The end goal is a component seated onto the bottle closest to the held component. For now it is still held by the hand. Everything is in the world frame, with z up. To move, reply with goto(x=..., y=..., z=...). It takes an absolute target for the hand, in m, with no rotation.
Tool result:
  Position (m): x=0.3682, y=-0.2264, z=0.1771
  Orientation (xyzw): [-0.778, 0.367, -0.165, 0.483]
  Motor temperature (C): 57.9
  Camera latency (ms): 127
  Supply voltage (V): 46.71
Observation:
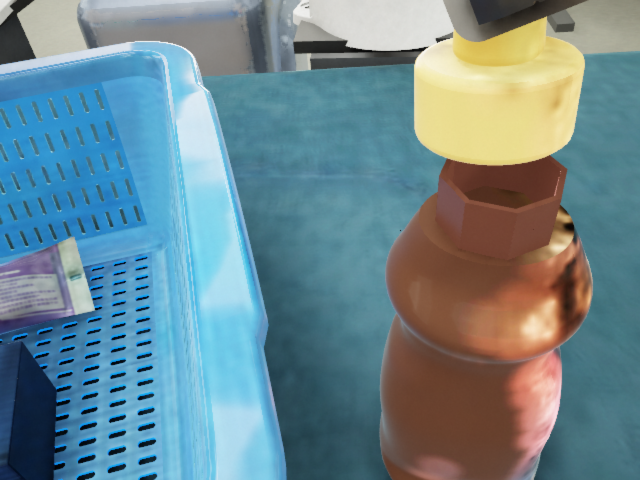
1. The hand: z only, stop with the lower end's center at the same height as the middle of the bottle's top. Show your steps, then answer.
Now at x=0.3682, y=-0.2264, z=0.1771
Move by x=0.0000, y=0.0000, z=-0.0083
x: 0.3682 + 0.0000 = 0.3682
y: -0.2264 + 0.0000 = -0.2264
z: 0.1771 - 0.0083 = 0.1688
So: goto(x=0.3682, y=-0.2264, z=0.1688)
